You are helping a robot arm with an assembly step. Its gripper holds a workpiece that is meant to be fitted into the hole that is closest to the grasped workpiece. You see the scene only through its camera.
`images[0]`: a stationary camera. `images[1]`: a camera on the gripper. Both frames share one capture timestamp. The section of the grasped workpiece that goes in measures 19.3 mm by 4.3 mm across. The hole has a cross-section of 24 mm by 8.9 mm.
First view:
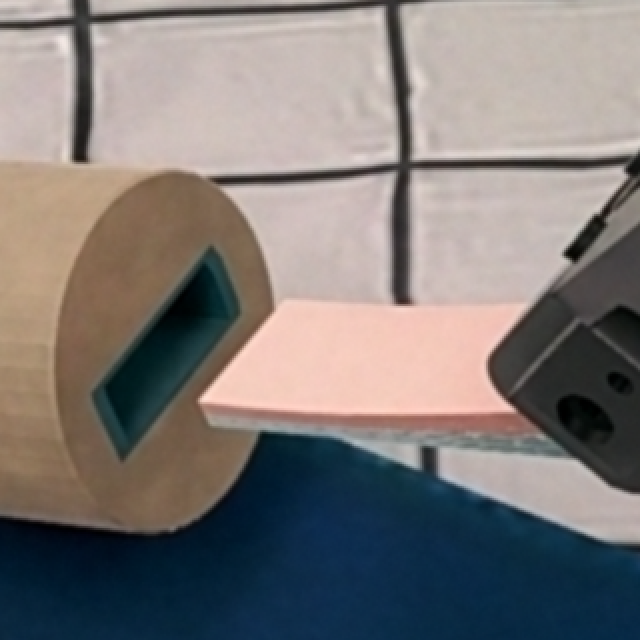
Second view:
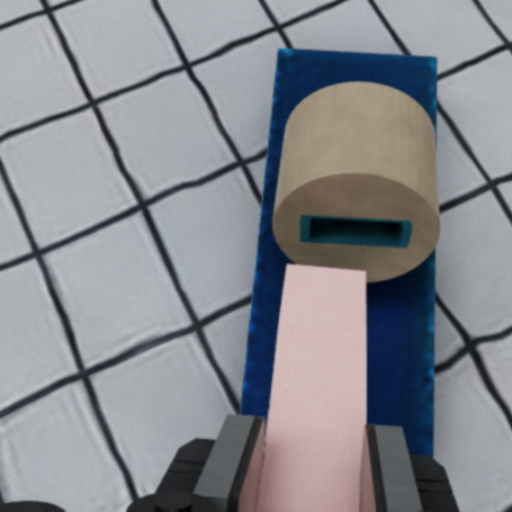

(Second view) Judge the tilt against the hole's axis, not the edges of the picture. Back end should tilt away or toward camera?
away

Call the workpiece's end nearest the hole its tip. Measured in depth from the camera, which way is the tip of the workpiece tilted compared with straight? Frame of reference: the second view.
Away from the camera

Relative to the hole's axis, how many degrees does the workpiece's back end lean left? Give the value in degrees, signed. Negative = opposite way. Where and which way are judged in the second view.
0

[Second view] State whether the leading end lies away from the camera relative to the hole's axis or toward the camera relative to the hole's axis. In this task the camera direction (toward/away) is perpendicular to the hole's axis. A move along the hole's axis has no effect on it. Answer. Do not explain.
toward

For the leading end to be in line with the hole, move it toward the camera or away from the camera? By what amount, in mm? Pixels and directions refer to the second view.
away, 5.6 mm
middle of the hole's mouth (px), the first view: (168, 351)
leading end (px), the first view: (247, 361)
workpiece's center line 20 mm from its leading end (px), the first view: (386, 365)
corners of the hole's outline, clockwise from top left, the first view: (206, 258), (232, 316), (129, 445), (102, 387)
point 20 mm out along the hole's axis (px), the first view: (305, 363)
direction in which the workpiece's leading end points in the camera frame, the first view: [-0.74, 0.00, 0.68]
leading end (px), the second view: (326, 271)
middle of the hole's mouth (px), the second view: (355, 231)
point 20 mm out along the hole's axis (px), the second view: (352, 294)
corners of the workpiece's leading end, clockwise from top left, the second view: (286, 263), (366, 269), (365, 280), (286, 274)
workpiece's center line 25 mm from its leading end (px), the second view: (319, 358)
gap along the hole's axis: 18.1 mm
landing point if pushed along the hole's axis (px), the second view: (330, 215)
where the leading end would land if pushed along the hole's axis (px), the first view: (122, 350)

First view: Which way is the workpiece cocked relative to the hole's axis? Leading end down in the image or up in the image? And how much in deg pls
down, 3°

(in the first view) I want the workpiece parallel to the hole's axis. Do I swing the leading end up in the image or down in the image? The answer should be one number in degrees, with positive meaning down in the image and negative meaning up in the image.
-3
